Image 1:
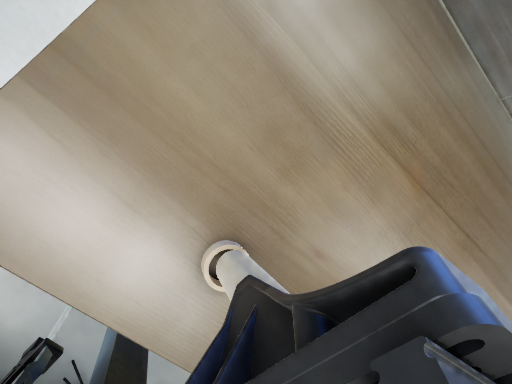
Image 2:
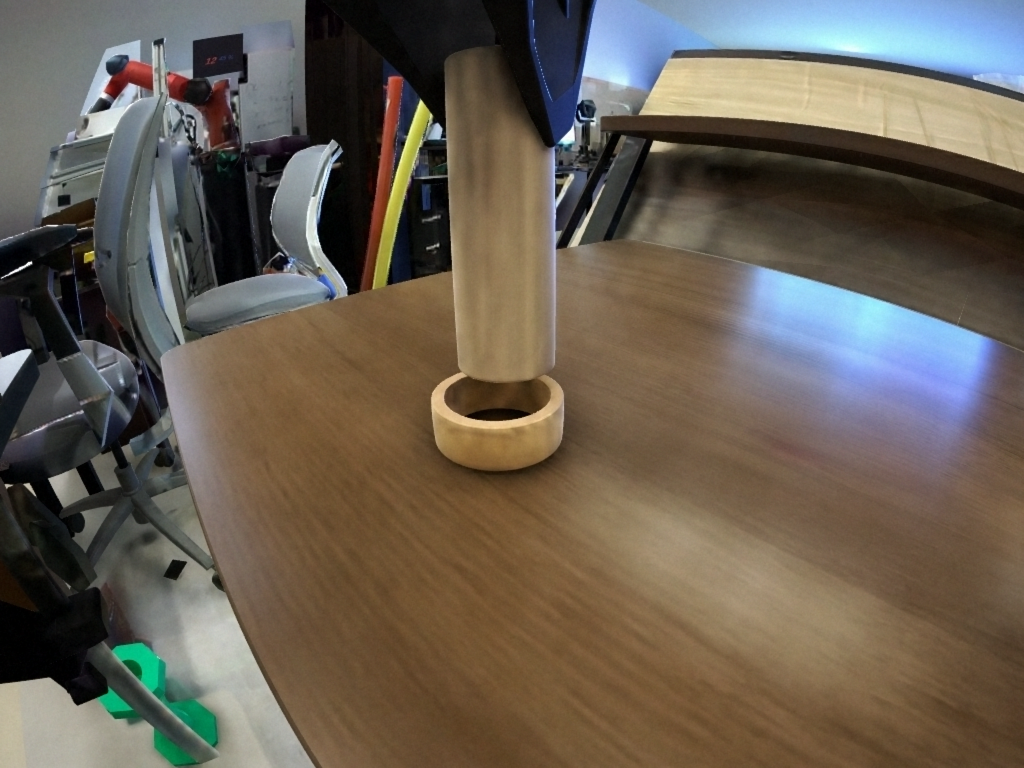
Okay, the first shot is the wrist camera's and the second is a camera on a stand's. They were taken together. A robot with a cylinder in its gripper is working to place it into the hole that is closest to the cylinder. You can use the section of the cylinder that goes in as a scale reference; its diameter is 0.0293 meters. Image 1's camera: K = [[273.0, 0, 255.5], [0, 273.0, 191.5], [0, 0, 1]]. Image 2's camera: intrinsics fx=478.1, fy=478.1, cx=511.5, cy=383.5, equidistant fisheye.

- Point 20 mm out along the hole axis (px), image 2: (495, 331)
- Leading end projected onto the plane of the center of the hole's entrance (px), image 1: (231, 264)
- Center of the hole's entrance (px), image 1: (228, 268)
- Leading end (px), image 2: (506, 364)
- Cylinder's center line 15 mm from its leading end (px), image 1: (238, 273)
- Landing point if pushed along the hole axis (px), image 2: (507, 388)
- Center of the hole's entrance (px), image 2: (497, 393)
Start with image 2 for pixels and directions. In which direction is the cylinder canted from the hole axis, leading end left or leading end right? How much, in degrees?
0 degrees
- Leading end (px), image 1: (233, 267)
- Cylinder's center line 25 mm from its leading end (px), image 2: (504, 283)
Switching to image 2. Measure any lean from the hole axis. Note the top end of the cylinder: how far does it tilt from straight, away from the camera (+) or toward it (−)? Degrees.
3°
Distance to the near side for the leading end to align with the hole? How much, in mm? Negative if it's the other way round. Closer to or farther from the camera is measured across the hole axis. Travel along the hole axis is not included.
2.9
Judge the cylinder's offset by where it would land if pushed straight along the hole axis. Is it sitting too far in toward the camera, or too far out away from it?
Too far out away from it
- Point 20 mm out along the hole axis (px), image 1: (234, 277)
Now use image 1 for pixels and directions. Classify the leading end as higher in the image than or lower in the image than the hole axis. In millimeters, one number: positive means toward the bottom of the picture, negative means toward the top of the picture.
-3.3
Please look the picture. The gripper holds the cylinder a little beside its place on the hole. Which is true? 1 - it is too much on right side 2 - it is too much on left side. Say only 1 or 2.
1
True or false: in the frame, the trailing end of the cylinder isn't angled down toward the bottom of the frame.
True
